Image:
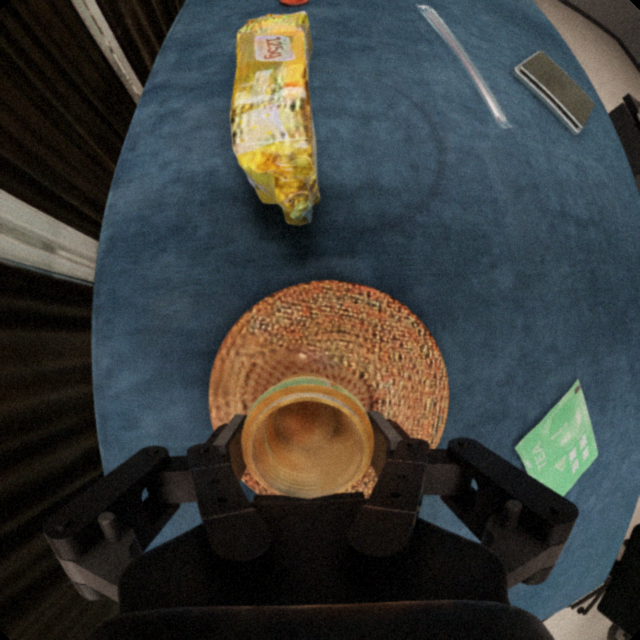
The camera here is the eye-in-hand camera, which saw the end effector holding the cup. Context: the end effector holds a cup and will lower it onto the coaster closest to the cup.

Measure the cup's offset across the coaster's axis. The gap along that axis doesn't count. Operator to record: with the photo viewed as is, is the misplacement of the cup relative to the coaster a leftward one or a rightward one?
Leftward
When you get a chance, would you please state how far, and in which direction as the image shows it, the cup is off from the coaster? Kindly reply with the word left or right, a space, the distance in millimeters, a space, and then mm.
left 14.3 mm
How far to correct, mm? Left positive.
-14.3 mm
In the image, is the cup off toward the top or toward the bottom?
Bottom
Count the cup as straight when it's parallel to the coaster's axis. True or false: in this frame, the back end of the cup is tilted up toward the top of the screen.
False
